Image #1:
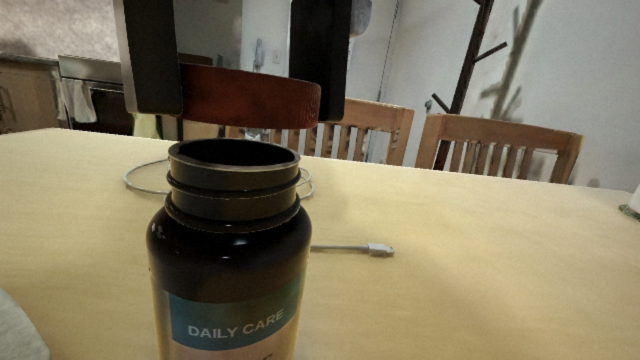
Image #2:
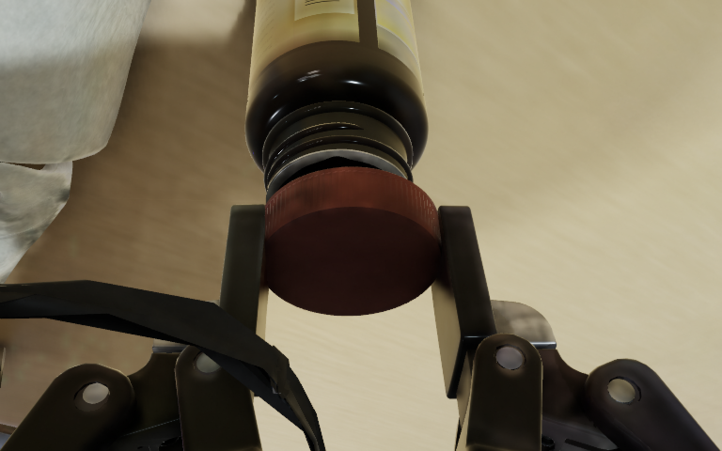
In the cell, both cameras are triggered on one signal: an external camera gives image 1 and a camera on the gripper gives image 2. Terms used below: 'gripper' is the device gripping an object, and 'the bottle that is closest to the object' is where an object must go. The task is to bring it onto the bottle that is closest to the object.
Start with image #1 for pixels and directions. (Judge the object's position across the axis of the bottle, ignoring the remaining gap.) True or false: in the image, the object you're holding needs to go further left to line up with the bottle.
True

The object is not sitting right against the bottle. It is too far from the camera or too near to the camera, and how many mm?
Too far from the camera, by 2.3 mm.

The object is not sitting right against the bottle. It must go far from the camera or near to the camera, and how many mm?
Near to the camera, by 2.3 mm.

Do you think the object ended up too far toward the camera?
No
